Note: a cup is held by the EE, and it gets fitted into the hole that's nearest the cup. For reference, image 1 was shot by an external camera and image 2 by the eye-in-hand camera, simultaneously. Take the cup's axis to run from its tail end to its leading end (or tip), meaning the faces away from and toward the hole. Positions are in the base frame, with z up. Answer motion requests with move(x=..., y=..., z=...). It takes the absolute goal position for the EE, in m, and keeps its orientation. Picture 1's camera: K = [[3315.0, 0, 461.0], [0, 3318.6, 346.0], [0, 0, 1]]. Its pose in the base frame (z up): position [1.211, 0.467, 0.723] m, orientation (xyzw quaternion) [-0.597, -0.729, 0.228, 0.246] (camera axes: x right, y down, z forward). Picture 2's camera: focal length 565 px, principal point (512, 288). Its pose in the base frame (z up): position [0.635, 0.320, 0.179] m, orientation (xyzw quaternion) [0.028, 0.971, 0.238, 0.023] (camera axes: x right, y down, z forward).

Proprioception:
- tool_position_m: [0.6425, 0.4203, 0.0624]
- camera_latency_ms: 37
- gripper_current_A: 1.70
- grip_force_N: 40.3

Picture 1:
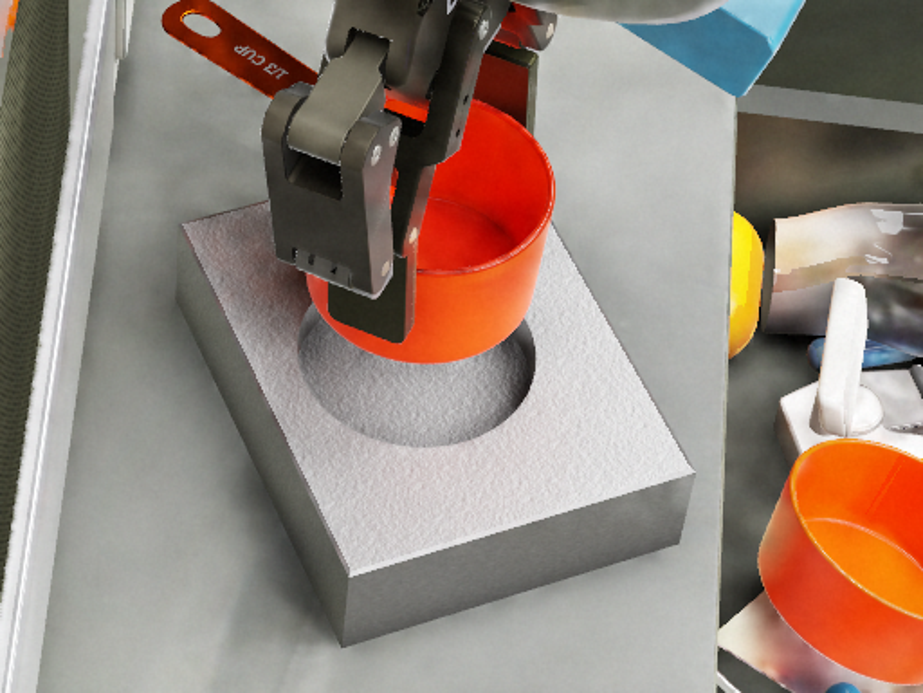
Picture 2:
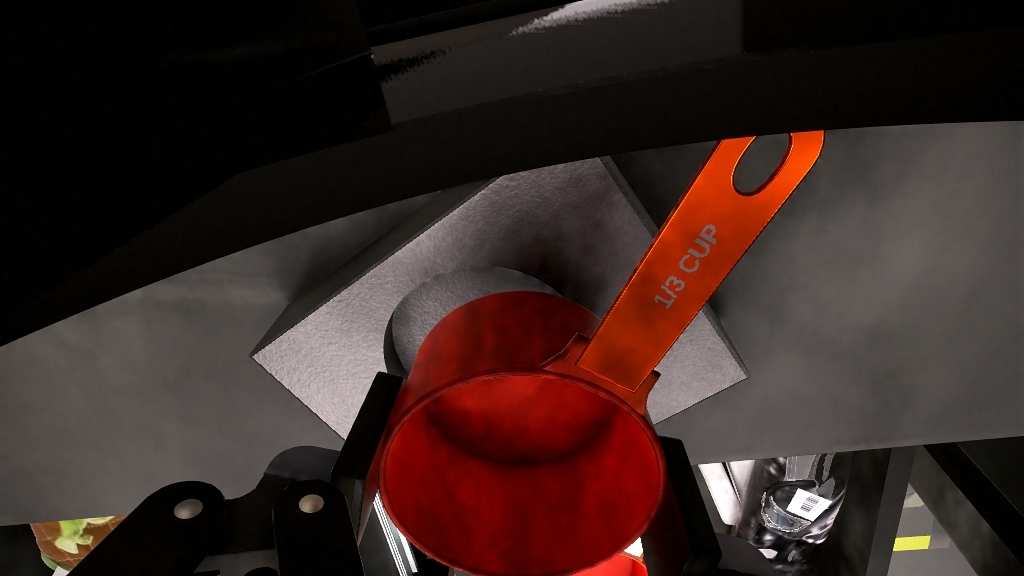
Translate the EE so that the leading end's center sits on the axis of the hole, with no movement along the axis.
move(x=0.6539, y=0.4228, z=0.0624)
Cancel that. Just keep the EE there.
move(x=0.6425, y=0.4203, z=0.0624)
